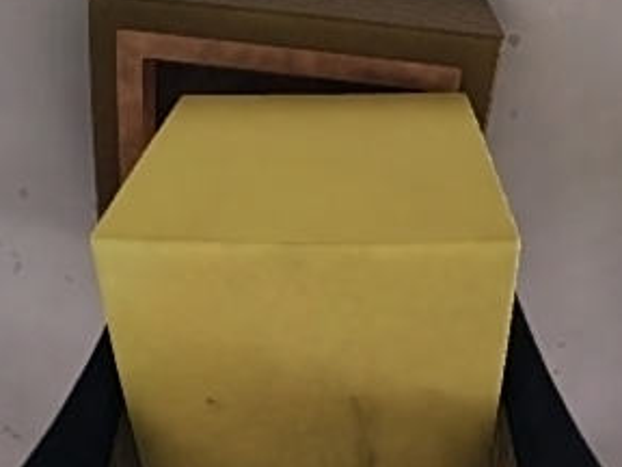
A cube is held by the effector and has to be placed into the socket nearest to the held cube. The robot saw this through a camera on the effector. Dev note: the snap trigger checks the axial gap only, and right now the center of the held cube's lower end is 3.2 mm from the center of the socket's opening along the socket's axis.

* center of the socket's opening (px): [274, 196]
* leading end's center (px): [325, 219]
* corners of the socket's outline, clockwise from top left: [142, 57], [430, 90], [388, 310], [147, 279]
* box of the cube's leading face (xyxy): [180, 91, 466, 322]
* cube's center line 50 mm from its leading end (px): [312, 368]
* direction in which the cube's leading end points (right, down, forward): [0.07, -0.31, 0.95]
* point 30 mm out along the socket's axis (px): [255, 280]
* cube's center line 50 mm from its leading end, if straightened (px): [307, 385]
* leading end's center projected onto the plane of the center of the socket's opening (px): [326, 211]
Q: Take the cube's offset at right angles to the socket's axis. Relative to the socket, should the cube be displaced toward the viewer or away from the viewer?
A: Toward the viewer
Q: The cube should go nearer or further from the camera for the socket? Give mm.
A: Nearer, 1.7 mm.
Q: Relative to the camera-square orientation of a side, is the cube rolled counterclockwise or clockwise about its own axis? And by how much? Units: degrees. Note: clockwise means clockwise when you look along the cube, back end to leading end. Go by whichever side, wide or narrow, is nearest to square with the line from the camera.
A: counterclockwise, 6°
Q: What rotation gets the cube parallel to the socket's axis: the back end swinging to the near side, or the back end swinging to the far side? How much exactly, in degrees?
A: far side, 5°
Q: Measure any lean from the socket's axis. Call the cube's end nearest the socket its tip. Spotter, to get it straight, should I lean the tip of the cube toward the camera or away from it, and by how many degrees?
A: Toward the camera, 5°
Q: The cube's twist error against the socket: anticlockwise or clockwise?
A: The twist error is anticlockwise.
